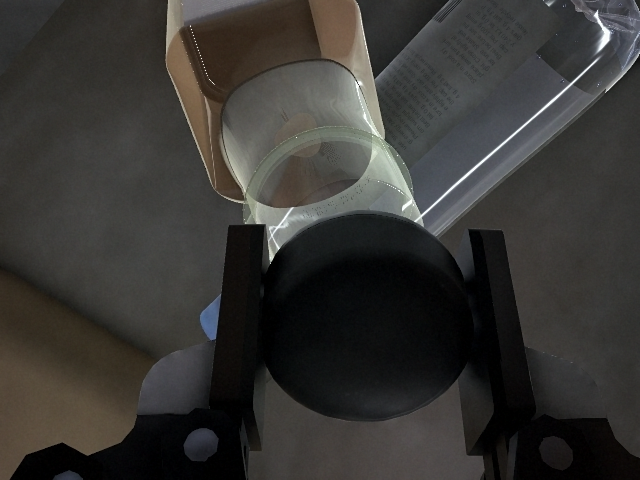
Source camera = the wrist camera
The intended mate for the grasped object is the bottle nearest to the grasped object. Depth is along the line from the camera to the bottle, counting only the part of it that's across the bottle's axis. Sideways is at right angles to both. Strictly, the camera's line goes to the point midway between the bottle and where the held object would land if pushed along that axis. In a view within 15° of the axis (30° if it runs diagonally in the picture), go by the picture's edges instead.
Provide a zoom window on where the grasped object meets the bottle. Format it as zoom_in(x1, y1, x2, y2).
zoom_in(90, 70, 470, 450)
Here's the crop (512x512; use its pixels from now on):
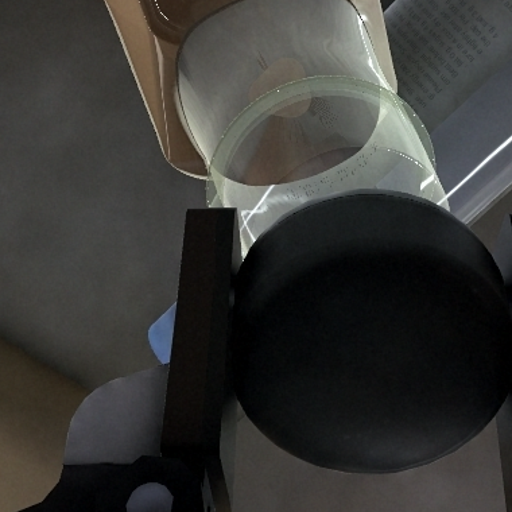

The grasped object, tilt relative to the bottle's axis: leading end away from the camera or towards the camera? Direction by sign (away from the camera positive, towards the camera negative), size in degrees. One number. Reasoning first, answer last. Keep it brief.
Leading end at [366, 307]
10 mm back along its center line: [370, 346]
If it were straight, that would be at [384, 349]
The difference has a component of 6.9 px towards the camera
At about 5.48 px/mm, that's 6.9 / 5.48 = 1.3 mm
Its tail end leans asin(1.3 / 10) = 7° that way, so its leading end points away from the camera
So: +7

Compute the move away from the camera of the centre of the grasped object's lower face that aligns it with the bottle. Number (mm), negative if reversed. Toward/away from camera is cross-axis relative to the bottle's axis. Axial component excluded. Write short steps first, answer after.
Leading end at [366, 307], bottle at [353, 241]
Gap along the axis ≈ 5.3 mm
Pushed straight on, it lands at [357, 287]
Its miss has a component of 43.5 px away from the camera
Scale that way ≈ 5.36 px/mm
Offset = 43.5 / 5.36 = 8.1 mm
So: -8.1

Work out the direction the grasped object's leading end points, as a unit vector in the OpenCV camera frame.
[0.00, -0.46, 0.89]
